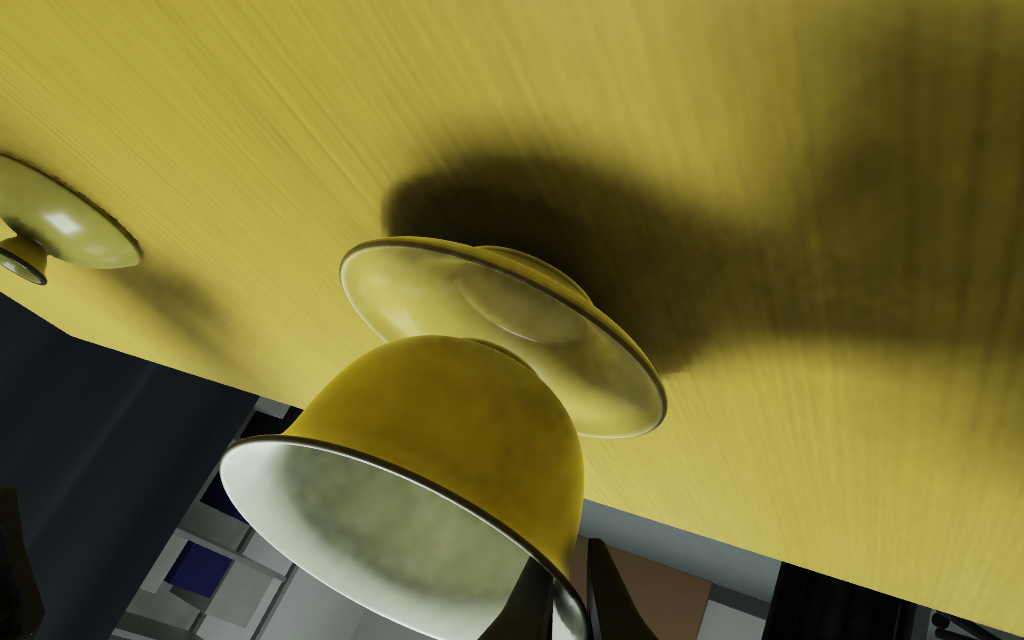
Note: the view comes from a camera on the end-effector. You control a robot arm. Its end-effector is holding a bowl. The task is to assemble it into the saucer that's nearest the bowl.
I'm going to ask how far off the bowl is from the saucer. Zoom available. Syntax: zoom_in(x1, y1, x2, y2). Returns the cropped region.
zoom_in(200, 50, 790, 640)
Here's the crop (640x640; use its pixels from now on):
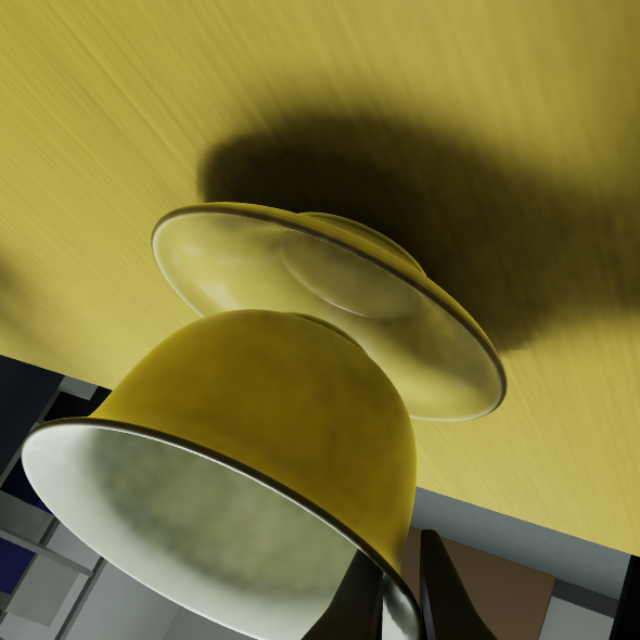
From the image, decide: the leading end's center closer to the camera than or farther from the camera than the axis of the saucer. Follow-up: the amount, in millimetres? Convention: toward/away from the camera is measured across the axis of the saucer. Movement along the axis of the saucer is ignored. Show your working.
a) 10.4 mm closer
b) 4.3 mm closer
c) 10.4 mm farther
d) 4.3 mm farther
Leading end at (313, 356), saucer at (320, 330)
Gap along the axis ≈ 5.6 mm
Pushed straight in, it lands at (322, 338)
Its miss has a component of 5.9 px farther from the camera
Scale that way ≈ 1.36 px/mm
Offset = 5.9 / 1.36 = 4.3 mm
=> d
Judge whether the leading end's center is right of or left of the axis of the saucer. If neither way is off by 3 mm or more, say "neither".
neither
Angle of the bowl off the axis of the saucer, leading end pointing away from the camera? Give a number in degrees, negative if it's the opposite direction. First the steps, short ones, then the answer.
If it were straight, the bowl would be seen about 71° from end-on
It's seen about 57° from end-on
Its rear end leans 71 - 57 = 14° closer to the camera, so its leading end points farther from the camera
=> 14
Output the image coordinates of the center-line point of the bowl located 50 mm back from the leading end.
(227, 532)
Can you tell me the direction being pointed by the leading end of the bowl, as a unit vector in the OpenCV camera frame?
[0.35, -0.70, 0.62]
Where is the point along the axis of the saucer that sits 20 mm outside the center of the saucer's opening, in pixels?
(286, 400)
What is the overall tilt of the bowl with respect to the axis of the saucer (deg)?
15°
